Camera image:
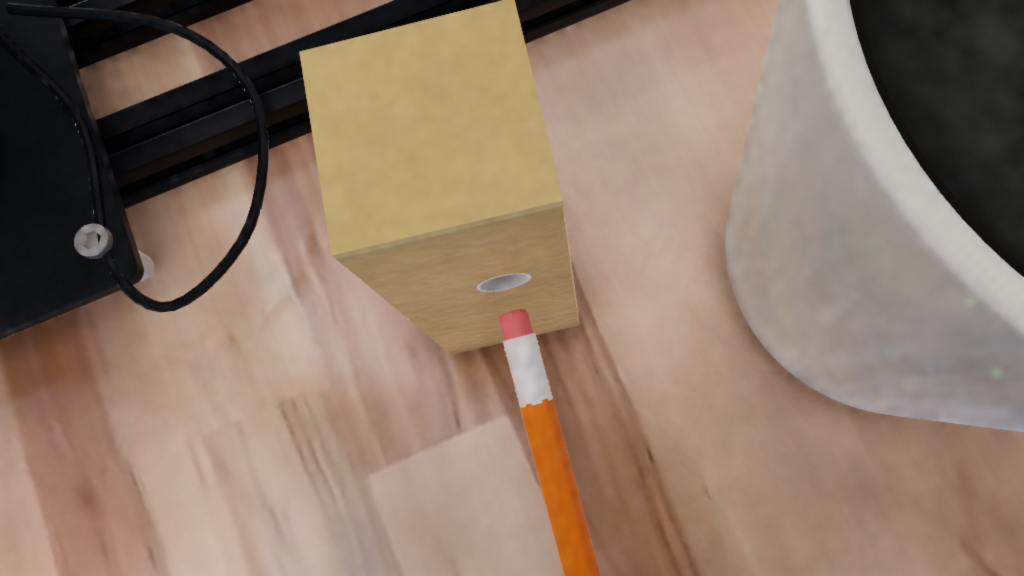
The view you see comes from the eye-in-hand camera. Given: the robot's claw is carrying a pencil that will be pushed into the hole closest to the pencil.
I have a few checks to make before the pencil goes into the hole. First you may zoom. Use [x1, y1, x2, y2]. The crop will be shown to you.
[370, 240, 600, 470]
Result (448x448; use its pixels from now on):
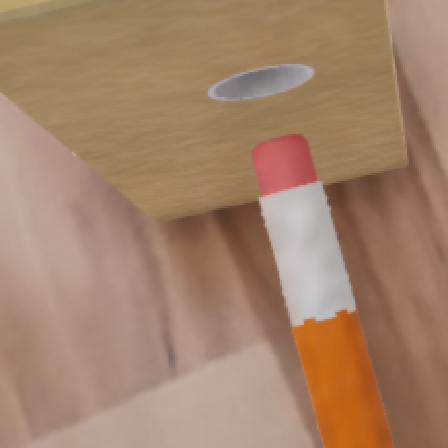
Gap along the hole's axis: 6.5 mm
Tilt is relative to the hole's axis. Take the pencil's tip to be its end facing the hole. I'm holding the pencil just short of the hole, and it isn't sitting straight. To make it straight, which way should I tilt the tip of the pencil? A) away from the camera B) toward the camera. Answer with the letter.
A
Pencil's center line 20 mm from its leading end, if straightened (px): (316, 323)
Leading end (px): (276, 139)
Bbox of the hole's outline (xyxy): [213, 66, 308, 98]
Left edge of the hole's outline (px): (213, 93)
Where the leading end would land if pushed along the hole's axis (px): (264, 81)
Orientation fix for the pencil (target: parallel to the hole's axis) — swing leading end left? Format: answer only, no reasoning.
No
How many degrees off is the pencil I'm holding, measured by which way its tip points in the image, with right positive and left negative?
-2.8°
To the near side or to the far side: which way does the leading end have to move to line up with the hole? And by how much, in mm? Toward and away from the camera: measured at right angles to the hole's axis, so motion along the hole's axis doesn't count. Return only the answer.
0.4 mm to the far side
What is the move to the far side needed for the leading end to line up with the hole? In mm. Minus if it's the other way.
0.4
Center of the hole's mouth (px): (261, 83)
